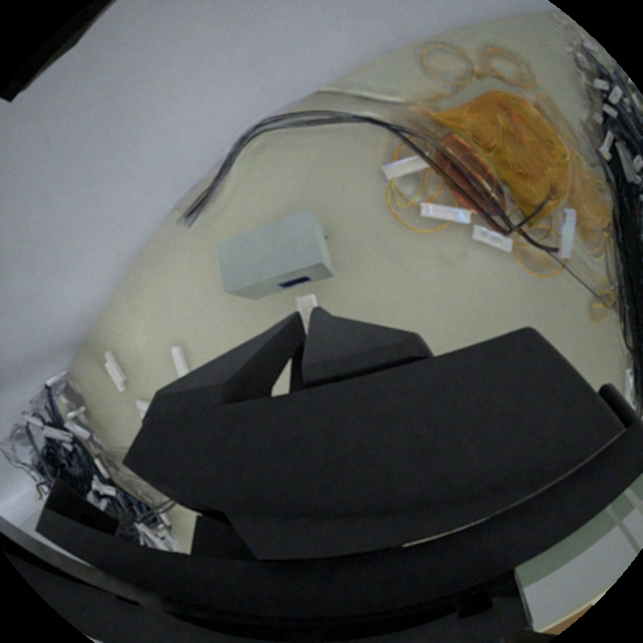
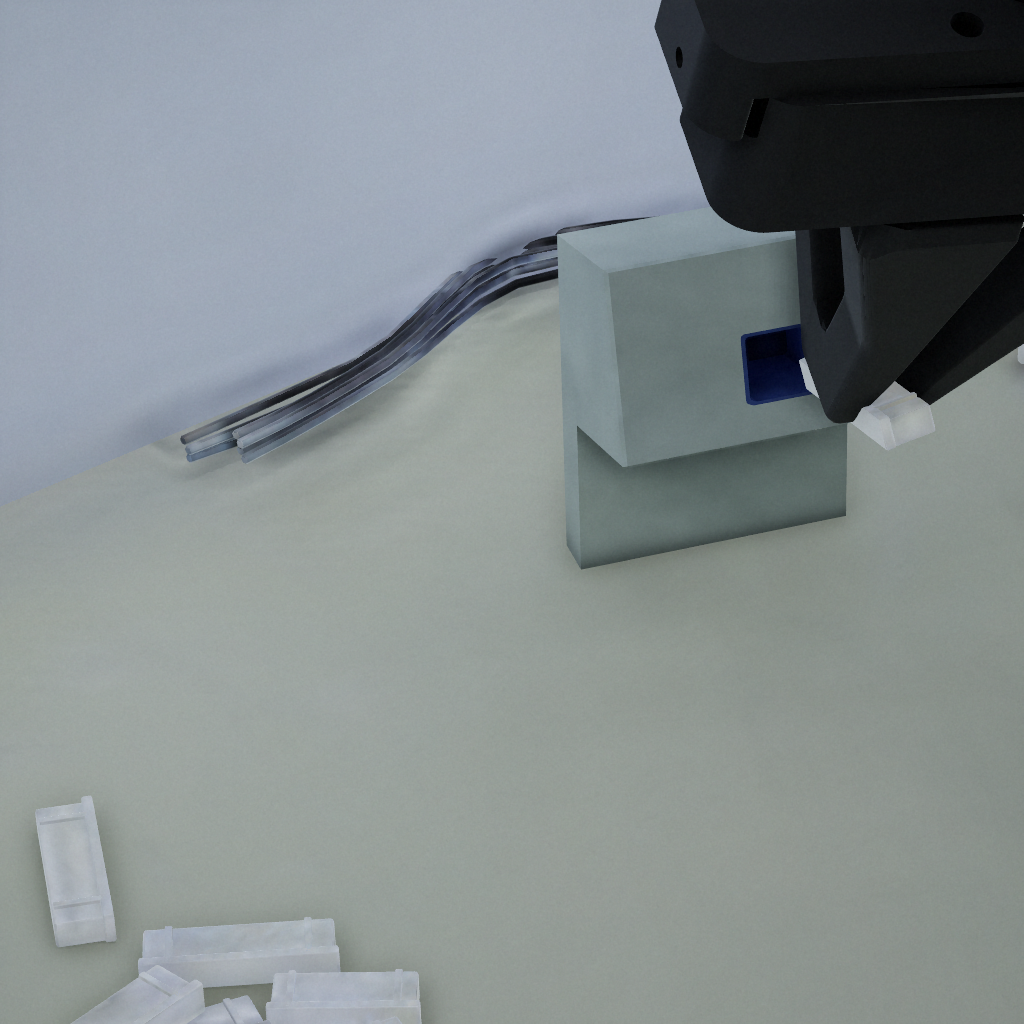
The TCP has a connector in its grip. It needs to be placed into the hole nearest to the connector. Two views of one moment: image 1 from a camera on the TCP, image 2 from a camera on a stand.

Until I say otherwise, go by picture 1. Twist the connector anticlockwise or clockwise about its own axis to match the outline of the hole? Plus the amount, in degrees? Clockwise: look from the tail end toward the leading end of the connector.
clockwise, 10 degrees

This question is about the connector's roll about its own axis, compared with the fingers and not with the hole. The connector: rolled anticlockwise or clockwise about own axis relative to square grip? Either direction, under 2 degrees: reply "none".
anticlockwise

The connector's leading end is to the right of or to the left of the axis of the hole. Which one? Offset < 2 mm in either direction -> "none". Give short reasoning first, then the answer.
Leading end at (304, 295), hole at (295, 282)
Gap along the axis ≈ 7.1 mm
Pushed straight in, it lands at (300, 280)
Its miss has a component of 6.3 px to the right
Scale that way ≈ 2.25 px/mm
Offset = 6.3 / 2.25 = 2.8 mm
So: right

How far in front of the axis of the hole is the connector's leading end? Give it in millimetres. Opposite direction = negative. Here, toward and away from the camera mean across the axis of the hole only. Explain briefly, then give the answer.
Picture 1: leading end at (304, 295), hole at (295, 282)
Picture 2: leading end at (826, 365), hole at (789, 362)
Let g be the gap along the axis, d the offset away from picture 1's camera, and s the offset to the right in picture 1
s ≈ 2.8 mm
In picture 1 it looks 6.5 mm out along the axis: 0.97 g + 0.24 d = 6.5
In picture 2 it looks -2.8 mm across the axis (down is positive): 0.86 d - 0.51 s = -2.8
Solving: g = 7.1 mm, d = -1.6 mm
So: 1.6

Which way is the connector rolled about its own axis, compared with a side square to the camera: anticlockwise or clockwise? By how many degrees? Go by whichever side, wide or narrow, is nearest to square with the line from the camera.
anticlockwise, 23 degrees

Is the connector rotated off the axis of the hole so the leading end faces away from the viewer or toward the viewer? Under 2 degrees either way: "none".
none

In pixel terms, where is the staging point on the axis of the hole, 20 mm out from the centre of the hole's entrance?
(305, 325)

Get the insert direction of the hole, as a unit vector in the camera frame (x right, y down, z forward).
[-0.24, -0.97, 0.08]

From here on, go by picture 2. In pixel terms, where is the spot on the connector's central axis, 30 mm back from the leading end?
(905, 424)

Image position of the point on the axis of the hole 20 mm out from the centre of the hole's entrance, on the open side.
(839, 399)

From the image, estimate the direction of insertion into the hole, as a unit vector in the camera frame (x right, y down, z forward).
[-0.28, -0.29, 0.91]

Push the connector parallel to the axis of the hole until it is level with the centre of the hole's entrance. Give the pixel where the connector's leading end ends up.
(808, 352)

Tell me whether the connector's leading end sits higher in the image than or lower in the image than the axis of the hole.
higher

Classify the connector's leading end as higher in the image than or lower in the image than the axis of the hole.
higher
